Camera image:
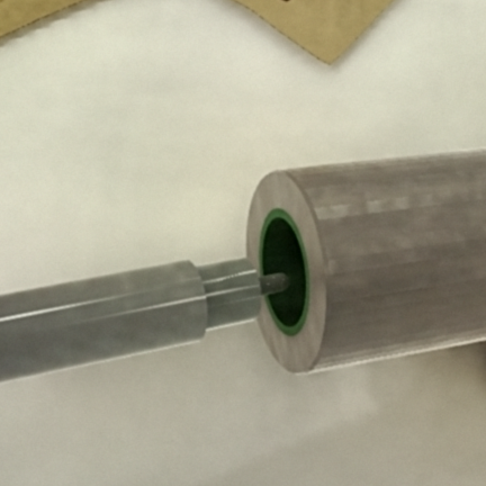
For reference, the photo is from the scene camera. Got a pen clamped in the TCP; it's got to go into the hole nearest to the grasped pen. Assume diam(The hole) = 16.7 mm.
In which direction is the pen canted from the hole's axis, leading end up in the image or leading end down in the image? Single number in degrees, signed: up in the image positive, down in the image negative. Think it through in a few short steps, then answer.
Leading end at (289, 280)
30 mm back along its center line: (90, 320)
If it were straight, that would be at (87, 310)
The difference has a component of 9.9 px down in the image
At about 7.37 px/mm, that's 9.9 / 7.37 = 1.3 mm
Its rear end leans asin(1.3 / 30) = 2° that way, so its leading end points up in the image
Answer: 2

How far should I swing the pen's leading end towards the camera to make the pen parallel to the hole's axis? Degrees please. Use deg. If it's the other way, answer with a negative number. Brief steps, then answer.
If it were straight, the pen would be seen about 68° from end-on
It's seen about 66° from end-on
Its rear end leans 68 - 66 = 2° closer to the camera, so its leading end points farther from the camera
Answer: 2

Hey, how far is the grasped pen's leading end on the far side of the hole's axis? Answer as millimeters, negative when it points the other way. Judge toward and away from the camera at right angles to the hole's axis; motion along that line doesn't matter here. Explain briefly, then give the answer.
Leading end at (289, 280), hole at (283, 271)
Gap along the axis ≈ 0.9 mm
Pushed straight in, it lands at (294, 279)
Its miss has a component of 9.9 px closer to the camera
Scale that way ≈ 2.55 px/mm
Offset = 9.9 / 2.55 = 3.9 mm
Answer: -3.9
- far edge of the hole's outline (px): (263, 275)
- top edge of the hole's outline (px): (276, 217)
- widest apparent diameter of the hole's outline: 110 px
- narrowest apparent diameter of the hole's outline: 42 px
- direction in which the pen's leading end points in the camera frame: [0.84, -0.09, 0.54]
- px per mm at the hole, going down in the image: 6.6
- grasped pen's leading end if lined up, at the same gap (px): (278, 272)
